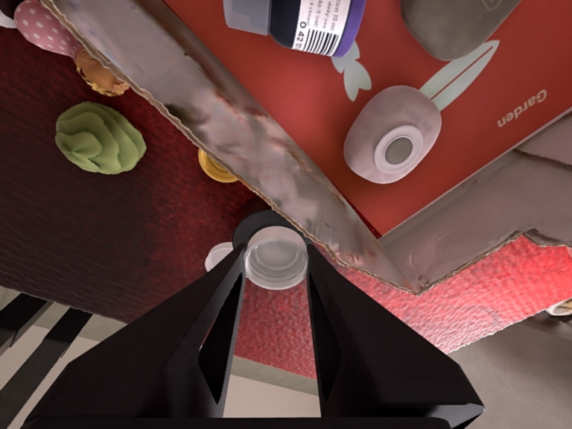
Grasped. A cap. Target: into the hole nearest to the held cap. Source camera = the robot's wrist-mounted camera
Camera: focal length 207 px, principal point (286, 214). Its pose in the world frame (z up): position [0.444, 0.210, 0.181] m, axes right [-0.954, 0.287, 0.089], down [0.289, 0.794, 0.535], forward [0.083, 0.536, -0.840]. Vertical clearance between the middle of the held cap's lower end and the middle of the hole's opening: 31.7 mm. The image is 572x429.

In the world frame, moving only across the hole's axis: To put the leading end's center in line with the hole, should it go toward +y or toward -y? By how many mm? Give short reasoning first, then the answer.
Move to the right ≈ -2.2 mm, along [-0.96, 0.27, 0.00]
Move further from the camera ≈ 22.3 mm, along [0.27, 0.96, 0.00]
y: -2.2 × 0.27 + 22.3 × 0.96 = 20.8 mm
Answer: +y, 20.8 mm
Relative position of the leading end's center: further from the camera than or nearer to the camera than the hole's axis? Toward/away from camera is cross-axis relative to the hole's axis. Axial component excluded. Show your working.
Leading end at (277, 249), hole at (273, 243)
Gap along the axis ≈ 31.7 mm
Pushed straight in, it lands at (274, 219)
Its miss has a component of 24.3 px nearer to the camera
Scale that way ≈ 1.09 px/mm
Offset = 24.3 / 1.09 = 22.3 mm
Answer: nearer
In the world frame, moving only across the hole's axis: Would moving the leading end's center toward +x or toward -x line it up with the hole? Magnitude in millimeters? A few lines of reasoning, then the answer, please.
Move to the right ≈ -2.2 mm, along [-0.96, 0.27, 0.00]
Move further from the camera ≈ 22.3 mm, along [0.27, 0.96, 0.00]
x: -2.2 × -0.96 + 22.3 × 0.27 = 8.1 mm
Answer: +x, 8.1 mm
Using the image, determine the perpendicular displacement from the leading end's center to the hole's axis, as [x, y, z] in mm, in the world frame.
[8.1, 20.9, 0.0]
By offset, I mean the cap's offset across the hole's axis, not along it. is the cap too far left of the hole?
no
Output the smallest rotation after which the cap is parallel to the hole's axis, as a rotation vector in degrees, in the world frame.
[-6, -3, 0]
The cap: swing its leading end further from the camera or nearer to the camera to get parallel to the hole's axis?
nearer
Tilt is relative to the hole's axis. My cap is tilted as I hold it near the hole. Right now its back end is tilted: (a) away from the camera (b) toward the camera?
b
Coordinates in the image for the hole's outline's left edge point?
(247, 245)
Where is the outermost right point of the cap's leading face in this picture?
(305, 248)
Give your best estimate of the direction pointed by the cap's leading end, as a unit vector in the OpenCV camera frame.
[-0.01, -0.46, 0.89]
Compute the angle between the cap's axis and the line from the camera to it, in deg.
37 deg
